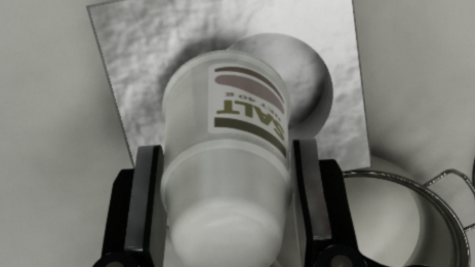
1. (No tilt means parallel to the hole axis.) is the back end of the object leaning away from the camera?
yes

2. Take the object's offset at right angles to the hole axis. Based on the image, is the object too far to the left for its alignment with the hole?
Yes

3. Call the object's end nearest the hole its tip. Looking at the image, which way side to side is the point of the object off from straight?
Left

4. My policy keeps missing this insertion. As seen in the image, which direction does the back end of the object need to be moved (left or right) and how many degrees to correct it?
Left, 3 degrees

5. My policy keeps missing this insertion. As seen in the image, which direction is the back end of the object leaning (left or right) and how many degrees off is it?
Right, 3 degrees
